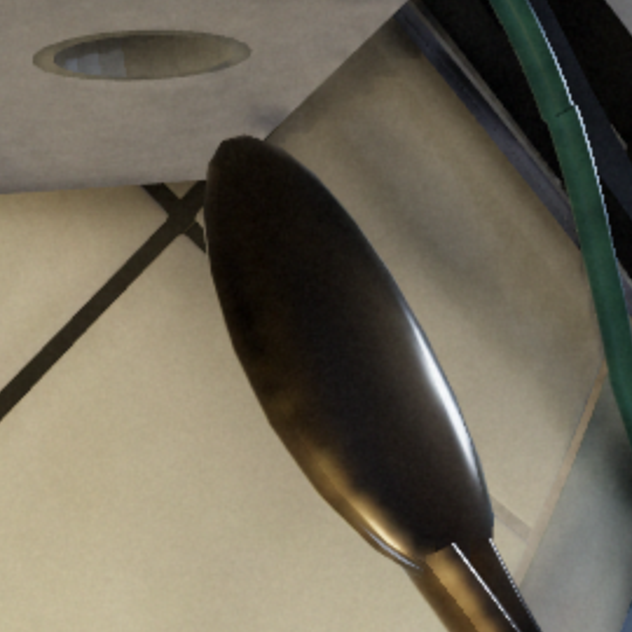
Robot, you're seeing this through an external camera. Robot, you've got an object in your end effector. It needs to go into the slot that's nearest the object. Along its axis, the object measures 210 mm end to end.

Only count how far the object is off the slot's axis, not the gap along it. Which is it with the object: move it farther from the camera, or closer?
Move it closer to the camera, 8.3 mm.
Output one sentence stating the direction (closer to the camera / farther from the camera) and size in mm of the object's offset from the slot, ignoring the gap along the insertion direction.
The object is 8.3 mm farther from the camera.
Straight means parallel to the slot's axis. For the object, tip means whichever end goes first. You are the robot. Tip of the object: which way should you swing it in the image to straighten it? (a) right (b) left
a
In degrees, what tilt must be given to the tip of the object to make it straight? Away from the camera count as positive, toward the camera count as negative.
-16°
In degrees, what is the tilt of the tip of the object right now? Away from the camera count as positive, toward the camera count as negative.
+16°
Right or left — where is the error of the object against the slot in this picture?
Right
